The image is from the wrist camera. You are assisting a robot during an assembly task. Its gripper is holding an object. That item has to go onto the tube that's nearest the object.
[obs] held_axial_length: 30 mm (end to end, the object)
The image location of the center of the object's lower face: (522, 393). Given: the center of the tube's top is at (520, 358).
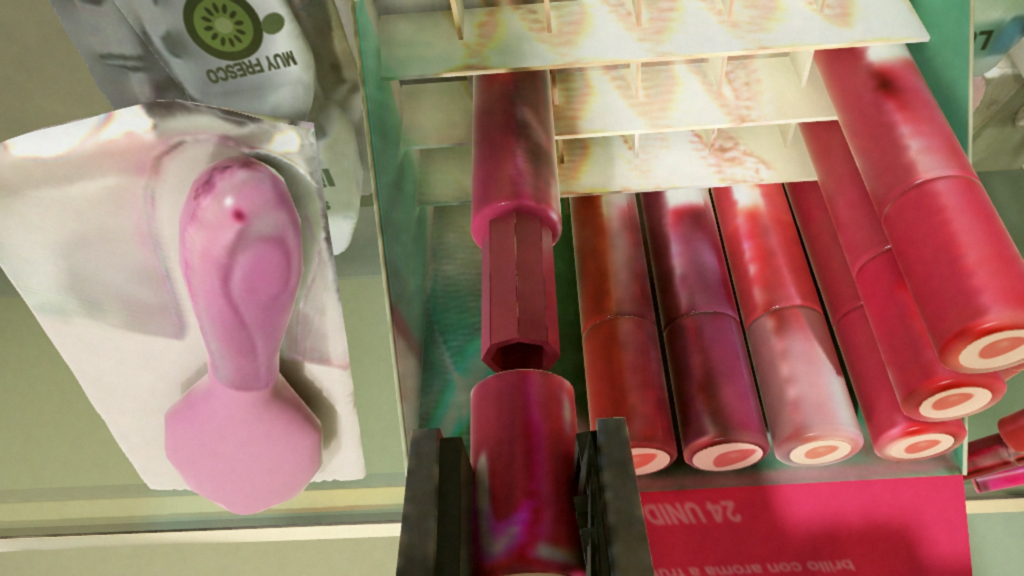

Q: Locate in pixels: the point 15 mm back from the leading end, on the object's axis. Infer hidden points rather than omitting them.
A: (525, 481)
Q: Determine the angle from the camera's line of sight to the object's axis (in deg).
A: 63
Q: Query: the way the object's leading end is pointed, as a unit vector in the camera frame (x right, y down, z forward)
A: [-0.03, -0.81, 0.58]
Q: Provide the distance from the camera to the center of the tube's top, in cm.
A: 12.1 cm
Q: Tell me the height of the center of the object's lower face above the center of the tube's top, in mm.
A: 4.6
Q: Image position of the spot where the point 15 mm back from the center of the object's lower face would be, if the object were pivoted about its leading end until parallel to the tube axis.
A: (525, 481)
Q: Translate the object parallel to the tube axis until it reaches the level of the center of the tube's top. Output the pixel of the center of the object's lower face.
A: (521, 368)
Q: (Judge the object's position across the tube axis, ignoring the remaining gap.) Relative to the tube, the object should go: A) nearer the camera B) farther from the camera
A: A
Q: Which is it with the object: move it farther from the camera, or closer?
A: Move it closer to the camera, 3.4 mm.
